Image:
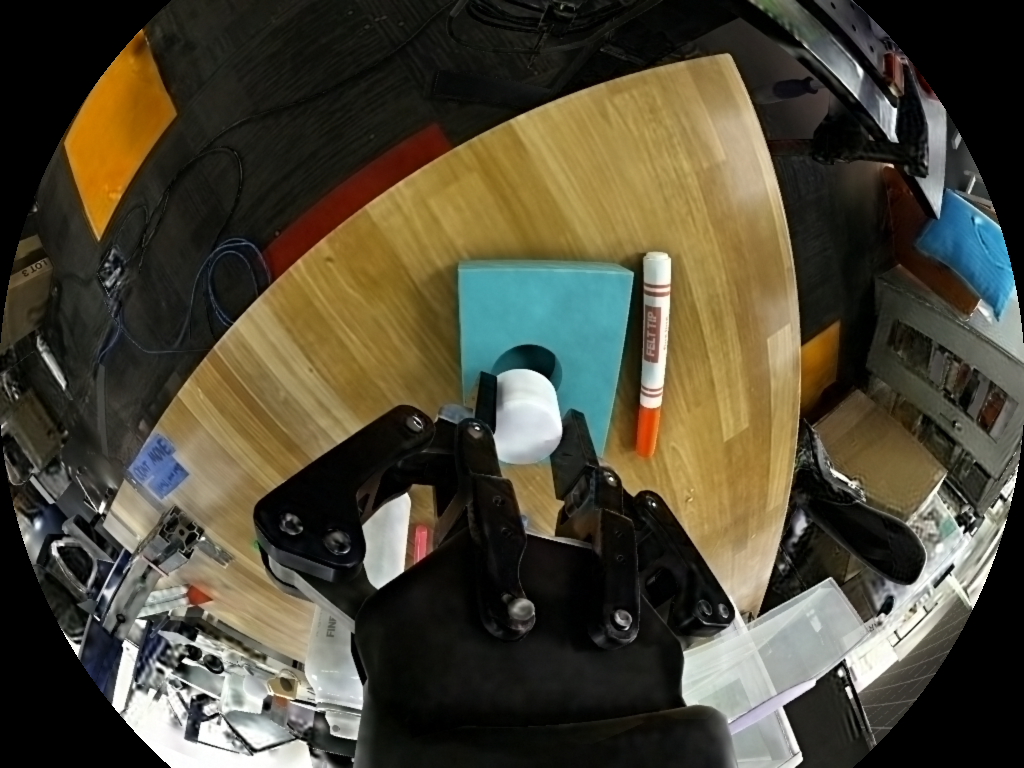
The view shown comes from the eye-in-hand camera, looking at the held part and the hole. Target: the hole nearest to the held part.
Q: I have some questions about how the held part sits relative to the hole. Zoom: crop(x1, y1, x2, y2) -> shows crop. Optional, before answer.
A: crop(450, 320, 610, 480)
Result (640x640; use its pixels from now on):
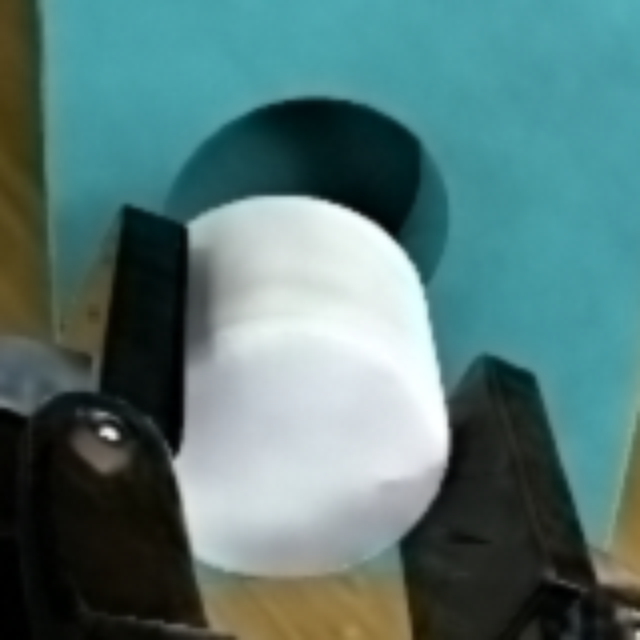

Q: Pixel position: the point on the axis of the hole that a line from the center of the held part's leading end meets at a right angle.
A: x=327, y=298

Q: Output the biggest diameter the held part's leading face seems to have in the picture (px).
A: 295 px

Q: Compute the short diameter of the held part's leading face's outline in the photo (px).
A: 246 px

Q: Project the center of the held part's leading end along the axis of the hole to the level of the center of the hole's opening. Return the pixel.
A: x=262, y=258

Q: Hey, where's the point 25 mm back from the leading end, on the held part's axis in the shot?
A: x=286, y=460

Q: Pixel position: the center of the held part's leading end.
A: x=278, y=325

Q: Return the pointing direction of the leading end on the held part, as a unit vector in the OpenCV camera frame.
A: [-0.01, -0.51, 0.86]

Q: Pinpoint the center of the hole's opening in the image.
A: x=306, y=232

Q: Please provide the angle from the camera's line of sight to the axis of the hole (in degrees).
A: 30 degrees

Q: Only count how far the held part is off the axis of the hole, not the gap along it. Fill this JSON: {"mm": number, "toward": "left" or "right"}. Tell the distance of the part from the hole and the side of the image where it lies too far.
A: {"mm": 6, "toward": "left"}

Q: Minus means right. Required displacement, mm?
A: -6 mm

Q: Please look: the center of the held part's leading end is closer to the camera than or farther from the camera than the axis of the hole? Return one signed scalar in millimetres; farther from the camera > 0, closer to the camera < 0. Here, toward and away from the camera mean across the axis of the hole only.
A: +2

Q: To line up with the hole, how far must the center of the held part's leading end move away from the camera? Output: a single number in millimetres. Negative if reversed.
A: -2

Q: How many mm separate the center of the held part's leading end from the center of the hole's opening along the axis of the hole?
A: 16 mm

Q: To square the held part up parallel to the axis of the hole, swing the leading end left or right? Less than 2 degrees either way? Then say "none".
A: Left
